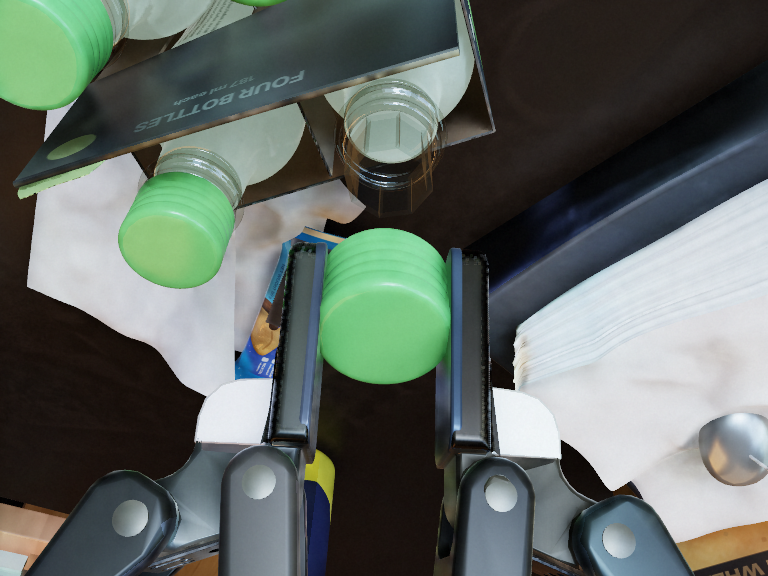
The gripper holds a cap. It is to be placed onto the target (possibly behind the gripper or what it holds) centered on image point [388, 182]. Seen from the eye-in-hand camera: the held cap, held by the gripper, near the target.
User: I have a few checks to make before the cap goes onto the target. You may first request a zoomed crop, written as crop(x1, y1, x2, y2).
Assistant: crop(240, 120, 550, 430)
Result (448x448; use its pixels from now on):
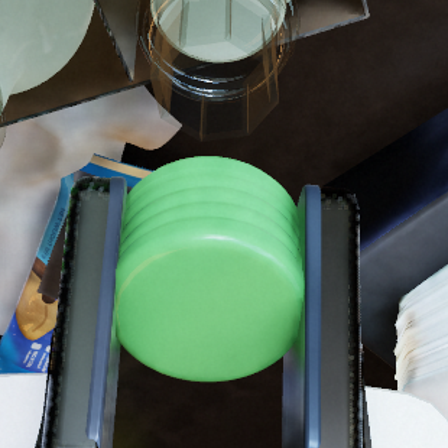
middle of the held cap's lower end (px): (208, 229)
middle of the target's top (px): (214, 89)
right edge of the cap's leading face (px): (301, 233)
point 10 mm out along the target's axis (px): (212, 126)
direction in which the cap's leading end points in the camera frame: [0.01, -0.62, 0.78]
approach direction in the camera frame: [0.03, -0.67, 0.75]
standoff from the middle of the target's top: 28.1 mm
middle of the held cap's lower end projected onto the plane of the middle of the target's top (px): (214, 114)
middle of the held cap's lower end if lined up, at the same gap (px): (209, 204)
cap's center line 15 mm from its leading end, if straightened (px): (205, 307)

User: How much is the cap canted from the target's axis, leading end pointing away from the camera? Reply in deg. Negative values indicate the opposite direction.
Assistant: 3

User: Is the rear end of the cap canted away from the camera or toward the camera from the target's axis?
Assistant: toward

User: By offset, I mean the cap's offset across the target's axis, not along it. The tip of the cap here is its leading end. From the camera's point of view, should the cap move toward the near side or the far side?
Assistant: Toward the near side.

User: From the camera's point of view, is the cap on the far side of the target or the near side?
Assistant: The far side
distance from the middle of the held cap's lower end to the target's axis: 4.5 mm
